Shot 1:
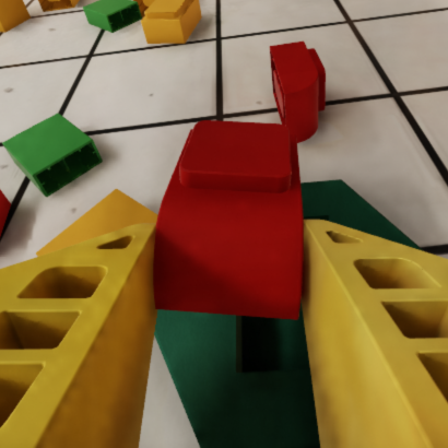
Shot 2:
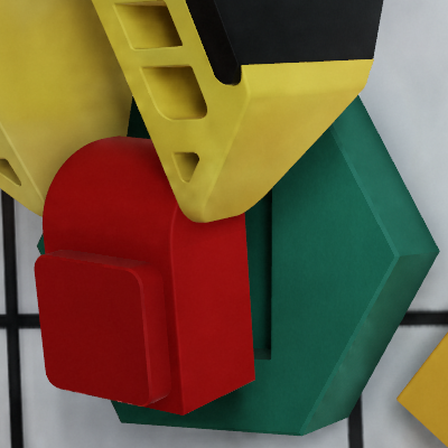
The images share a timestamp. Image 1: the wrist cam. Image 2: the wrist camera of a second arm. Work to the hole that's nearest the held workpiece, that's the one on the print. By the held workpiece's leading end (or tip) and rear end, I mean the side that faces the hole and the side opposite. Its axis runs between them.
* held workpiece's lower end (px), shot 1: (235, 236)
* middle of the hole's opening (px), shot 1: (289, 282)
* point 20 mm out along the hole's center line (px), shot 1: (286, 243)
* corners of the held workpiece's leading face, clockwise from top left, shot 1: (192, 181), (291, 187), (298, 319), (152, 308)
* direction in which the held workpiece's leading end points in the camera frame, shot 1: [-0.02, 0.88, 0.48]
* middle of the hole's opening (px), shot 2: (208, 250)
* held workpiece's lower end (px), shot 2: (186, 257)
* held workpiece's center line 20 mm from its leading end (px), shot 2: (105, 283)
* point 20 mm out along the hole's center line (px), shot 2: (147, 255)
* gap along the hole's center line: 25.3 mm
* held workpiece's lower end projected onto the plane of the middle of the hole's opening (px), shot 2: (260, 251)
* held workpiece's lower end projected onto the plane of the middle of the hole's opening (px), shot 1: (245, 286)
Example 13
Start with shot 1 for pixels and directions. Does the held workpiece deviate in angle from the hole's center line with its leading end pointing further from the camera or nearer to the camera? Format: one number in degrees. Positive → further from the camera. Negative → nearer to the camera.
-10
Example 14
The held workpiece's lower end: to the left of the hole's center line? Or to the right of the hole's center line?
left
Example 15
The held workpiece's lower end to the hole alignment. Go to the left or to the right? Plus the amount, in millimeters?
right, 13.5 mm
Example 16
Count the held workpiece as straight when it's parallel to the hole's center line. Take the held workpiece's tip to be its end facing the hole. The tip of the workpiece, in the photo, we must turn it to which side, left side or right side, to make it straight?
right
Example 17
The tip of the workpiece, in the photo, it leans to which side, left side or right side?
left
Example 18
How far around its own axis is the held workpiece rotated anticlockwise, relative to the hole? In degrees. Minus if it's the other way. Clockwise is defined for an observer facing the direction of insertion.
-4
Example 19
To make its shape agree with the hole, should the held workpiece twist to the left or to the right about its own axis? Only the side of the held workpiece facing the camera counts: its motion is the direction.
right
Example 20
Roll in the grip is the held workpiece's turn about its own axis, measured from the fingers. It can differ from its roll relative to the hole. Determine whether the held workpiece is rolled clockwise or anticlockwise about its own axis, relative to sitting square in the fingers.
clockwise
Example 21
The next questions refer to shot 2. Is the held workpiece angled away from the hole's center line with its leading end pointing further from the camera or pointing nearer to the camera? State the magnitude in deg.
nearer, 9°
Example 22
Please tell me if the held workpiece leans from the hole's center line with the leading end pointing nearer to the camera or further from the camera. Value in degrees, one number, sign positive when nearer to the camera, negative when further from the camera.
9
